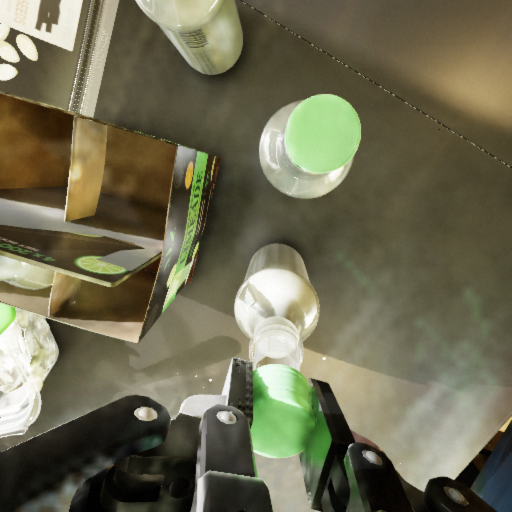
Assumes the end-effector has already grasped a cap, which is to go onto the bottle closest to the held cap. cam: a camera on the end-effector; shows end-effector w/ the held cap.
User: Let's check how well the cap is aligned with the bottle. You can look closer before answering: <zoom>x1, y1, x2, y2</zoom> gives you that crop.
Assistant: <zoom>220, 310, 360, 450</zoom>
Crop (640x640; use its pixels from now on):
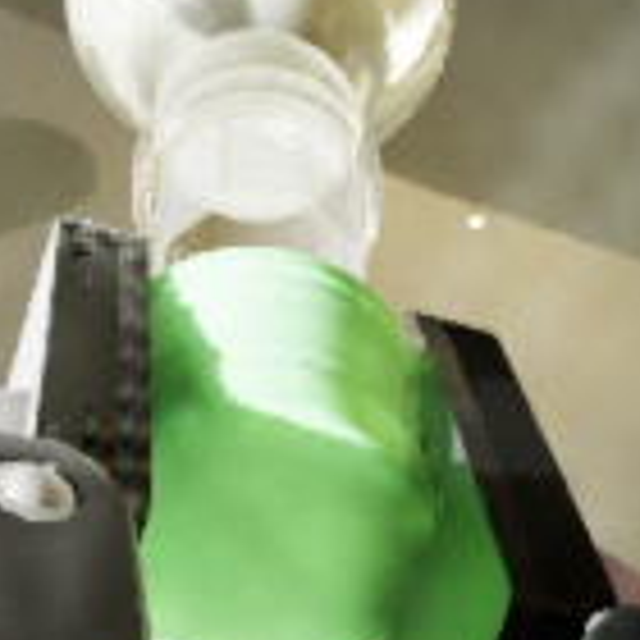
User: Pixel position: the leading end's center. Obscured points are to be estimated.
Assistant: (256, 375)
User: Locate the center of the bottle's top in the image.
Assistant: (255, 286)
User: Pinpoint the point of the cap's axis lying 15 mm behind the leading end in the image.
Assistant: (257, 523)
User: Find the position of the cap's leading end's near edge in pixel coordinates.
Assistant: (258, 243)
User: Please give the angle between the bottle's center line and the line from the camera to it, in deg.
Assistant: 32 degrees
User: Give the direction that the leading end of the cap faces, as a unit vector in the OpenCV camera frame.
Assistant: [0.05, -0.33, 0.94]
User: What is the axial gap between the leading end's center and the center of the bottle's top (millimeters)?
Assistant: 12.6 mm
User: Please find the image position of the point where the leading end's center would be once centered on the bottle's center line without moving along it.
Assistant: (254, 373)
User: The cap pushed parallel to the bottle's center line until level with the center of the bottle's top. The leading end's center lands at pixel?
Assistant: (257, 287)
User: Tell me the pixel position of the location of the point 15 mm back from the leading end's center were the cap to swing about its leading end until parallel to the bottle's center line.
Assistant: (255, 503)
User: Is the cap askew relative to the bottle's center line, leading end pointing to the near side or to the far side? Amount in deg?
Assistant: near side, 6 degrees
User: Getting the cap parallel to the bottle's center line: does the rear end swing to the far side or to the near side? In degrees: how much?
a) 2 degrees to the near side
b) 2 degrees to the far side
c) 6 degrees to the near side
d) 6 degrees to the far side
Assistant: c
